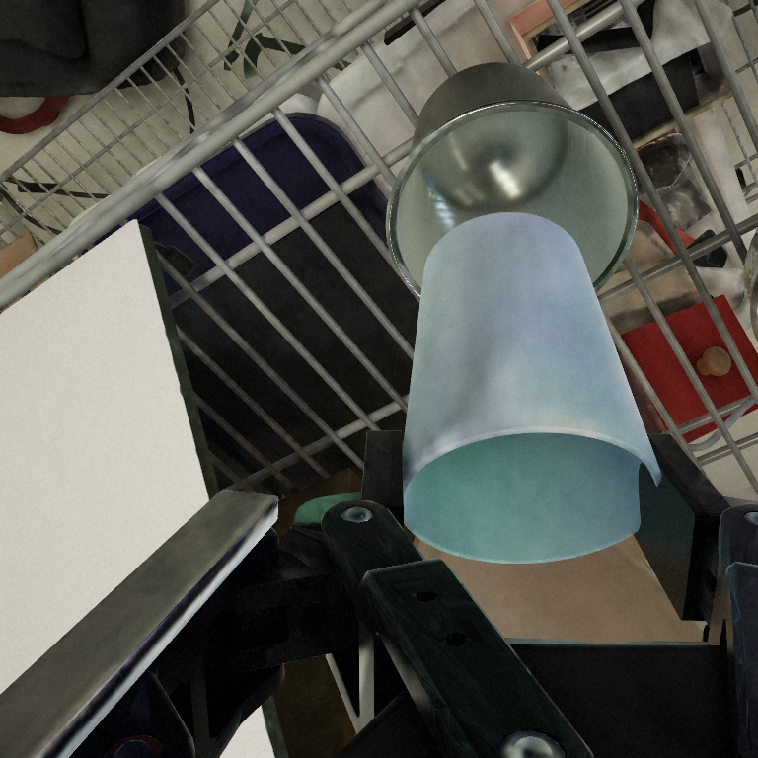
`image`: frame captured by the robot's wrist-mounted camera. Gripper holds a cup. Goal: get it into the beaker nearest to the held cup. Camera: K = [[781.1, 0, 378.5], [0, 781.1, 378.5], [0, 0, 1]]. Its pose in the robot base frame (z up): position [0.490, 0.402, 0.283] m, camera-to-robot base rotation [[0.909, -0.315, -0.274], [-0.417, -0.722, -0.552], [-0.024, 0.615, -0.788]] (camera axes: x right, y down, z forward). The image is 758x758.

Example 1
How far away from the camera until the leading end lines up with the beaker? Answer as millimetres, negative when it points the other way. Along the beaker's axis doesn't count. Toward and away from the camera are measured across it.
9.0
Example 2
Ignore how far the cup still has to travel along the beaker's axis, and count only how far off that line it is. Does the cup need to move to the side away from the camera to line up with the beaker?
Yes
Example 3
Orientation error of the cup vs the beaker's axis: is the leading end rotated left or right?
Right
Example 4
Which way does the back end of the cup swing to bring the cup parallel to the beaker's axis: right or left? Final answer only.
Right
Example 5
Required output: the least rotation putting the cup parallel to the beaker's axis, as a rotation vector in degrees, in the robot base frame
[-12, 5, 0]
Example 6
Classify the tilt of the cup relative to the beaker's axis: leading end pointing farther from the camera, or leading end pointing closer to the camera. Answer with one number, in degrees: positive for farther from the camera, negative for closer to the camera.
-12
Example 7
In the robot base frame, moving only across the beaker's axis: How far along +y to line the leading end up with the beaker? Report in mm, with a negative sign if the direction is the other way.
-9.6
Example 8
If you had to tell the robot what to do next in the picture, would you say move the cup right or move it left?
I'd say move it right.
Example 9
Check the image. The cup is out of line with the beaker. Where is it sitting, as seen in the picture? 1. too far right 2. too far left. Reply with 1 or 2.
2
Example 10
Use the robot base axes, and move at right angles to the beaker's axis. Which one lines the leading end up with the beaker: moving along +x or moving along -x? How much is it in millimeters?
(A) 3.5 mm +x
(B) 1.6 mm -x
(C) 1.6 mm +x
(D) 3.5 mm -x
A
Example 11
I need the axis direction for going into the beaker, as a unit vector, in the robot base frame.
[0.00, 0.00, -1.00]
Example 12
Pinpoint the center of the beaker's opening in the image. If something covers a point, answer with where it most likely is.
(510, 226)
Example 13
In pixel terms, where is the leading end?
(502, 271)
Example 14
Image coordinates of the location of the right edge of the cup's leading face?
(582, 255)
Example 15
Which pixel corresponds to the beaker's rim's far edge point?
(531, 323)
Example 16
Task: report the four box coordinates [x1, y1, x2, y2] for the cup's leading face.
[424, 209, 581, 324]
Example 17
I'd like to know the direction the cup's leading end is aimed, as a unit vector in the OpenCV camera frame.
[0.02, -0.78, 0.63]
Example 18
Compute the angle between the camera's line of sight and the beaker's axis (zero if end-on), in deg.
28 deg
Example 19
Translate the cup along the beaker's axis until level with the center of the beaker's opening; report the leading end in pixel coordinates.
(488, 203)
